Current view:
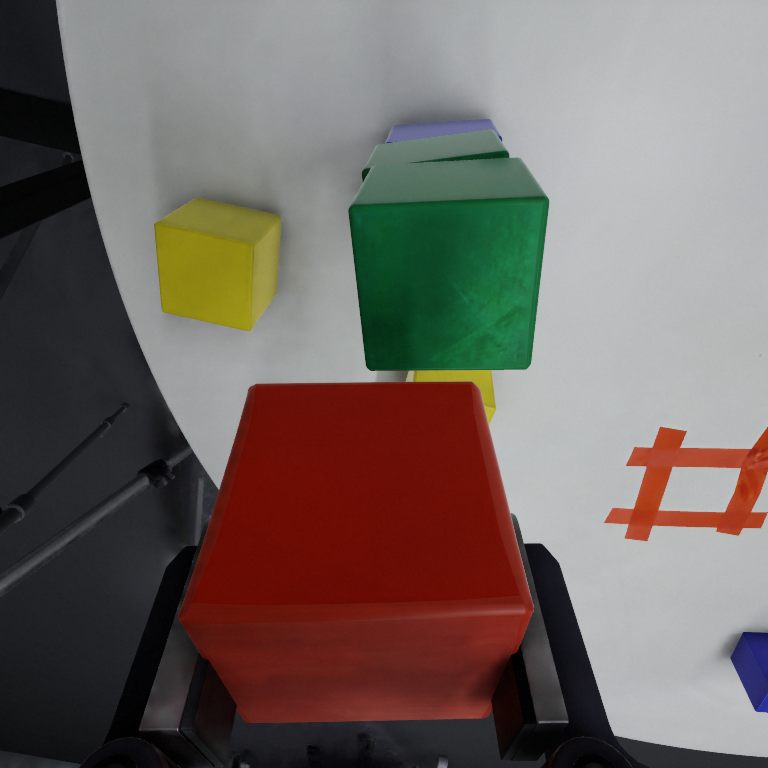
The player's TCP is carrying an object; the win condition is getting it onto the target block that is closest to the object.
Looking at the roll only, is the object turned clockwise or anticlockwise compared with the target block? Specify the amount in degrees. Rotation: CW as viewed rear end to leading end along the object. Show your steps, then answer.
Across its leading end, its midline runs from (266, 456) to (468, 454)
Matched to the target block, that would run from (267, 461) to (468, 449)
So it's rolled about 4° clockwise
Answer: Clockwise, 4 degrees

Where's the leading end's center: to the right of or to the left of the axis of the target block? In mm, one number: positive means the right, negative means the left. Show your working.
Leading end at (367, 455), target block at (446, 296)
Gap along the axis ≈ 35.5 mm
Pushed straight on, it lands at (381, 375)
Its miss has a component of 56.3 px to the left
Scale that way ≈ 3.48 px/mm
Offset = 56.3 / 3.48 = 16.2 mm
Answer: -16.2

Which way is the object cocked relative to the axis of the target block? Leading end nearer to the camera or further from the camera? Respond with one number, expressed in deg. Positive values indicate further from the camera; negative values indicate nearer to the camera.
-5

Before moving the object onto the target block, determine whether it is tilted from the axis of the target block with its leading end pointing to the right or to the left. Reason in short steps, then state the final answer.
Leading end at (367, 455)
50 mm back along its center line: (362, 681)
If it were straight, that would be at (329, 666)
The difference has a component of 33.4 px to the right
At about 6.01 px/mm, that's 33.4 / 6.01 = 5.6 mm
Its rear end leans asin(5.6 / 50) = 6° that way, so its leading end points to the left
Answer: Left

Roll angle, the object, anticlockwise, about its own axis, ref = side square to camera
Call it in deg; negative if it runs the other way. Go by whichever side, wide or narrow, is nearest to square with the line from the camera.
2

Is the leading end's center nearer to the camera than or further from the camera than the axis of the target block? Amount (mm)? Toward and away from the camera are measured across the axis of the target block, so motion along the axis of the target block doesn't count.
Further, 27.8 mm

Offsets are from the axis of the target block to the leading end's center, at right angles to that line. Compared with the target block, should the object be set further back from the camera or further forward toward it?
Further forward
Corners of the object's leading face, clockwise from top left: (247, 379), (480, 377), (458, 513), (280, 515)
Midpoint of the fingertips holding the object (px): (365, 524)
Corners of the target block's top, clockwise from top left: (346, 206), (551, 196), (530, 372), (365, 373)
